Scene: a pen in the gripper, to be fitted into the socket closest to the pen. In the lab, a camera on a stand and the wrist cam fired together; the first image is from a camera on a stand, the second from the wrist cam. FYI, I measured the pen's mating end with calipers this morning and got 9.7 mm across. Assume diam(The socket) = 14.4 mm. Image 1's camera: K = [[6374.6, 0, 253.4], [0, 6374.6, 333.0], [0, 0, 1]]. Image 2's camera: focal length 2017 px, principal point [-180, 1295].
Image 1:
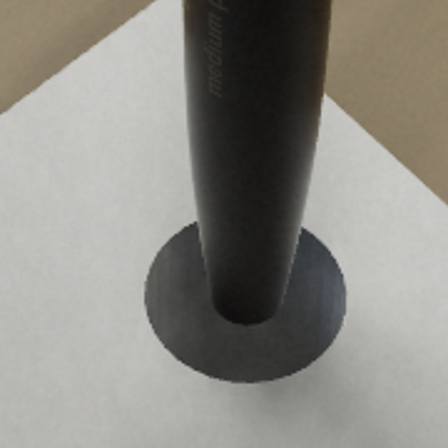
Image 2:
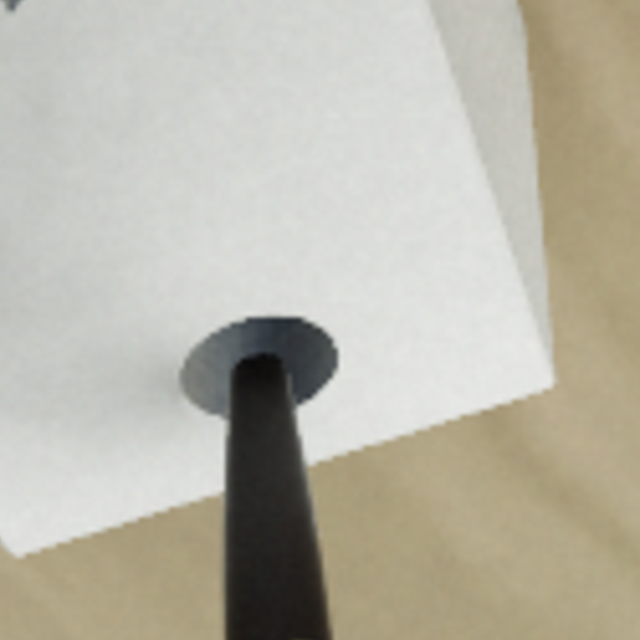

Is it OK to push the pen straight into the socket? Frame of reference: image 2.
Yes. It's lined up and straight, so slide it straight in.
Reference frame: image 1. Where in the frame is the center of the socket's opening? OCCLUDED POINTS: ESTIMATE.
[245, 296]
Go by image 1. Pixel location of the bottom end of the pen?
[247, 294]
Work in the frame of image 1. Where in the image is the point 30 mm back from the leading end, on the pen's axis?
[255, 52]
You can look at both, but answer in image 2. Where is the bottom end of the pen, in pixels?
[257, 373]
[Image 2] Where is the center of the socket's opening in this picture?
[258, 369]
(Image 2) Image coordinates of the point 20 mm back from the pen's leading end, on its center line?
[271, 563]
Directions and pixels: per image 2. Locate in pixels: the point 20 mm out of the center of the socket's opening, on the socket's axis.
[268, 560]
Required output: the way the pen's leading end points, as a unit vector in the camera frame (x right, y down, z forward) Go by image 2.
[-0.01, -0.97, 0.24]
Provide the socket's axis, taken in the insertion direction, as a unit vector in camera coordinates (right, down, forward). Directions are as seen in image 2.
[0.01, -0.97, 0.23]
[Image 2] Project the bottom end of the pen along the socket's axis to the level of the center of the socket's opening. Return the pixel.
[257, 369]
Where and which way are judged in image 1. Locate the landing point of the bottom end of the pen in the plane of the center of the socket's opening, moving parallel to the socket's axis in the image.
[247, 297]
